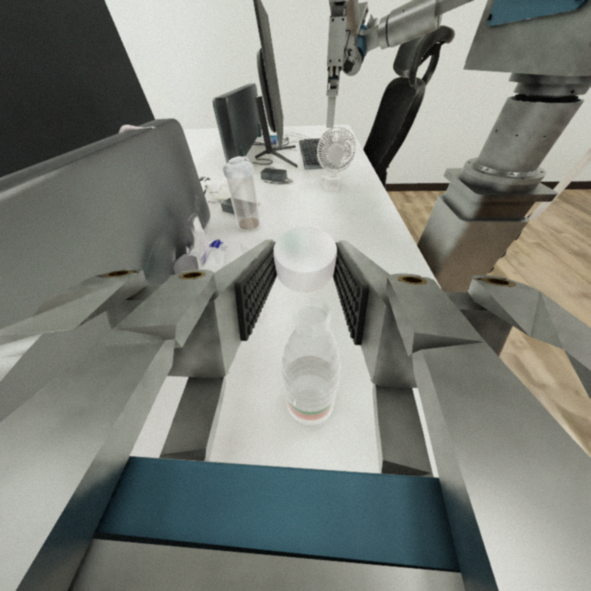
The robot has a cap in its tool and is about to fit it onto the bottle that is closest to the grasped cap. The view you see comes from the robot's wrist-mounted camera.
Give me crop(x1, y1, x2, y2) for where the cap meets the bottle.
crop(230, 230, 360, 360)
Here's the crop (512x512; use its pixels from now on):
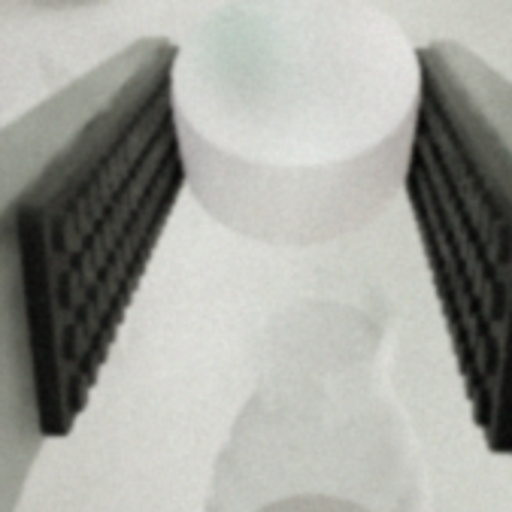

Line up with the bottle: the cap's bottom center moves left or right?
right

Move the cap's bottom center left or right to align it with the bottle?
right

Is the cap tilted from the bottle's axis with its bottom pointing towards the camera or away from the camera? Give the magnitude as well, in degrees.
11° away

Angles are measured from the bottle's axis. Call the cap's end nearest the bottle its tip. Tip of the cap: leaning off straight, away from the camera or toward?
Away

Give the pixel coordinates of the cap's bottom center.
(294, 159)

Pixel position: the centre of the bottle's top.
(320, 316)

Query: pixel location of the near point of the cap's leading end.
(292, 251)

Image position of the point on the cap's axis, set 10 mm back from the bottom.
(295, 113)

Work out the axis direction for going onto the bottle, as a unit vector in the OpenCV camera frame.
[0.03, 0.68, 0.73]

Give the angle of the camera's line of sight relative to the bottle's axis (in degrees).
39

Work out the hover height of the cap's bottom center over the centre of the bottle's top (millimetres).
37

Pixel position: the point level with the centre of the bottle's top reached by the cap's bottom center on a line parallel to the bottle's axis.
(294, 315)

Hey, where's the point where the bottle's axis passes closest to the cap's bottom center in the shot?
(325, 159)

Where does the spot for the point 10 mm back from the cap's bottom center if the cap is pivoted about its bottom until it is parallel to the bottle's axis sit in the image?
(294, 104)
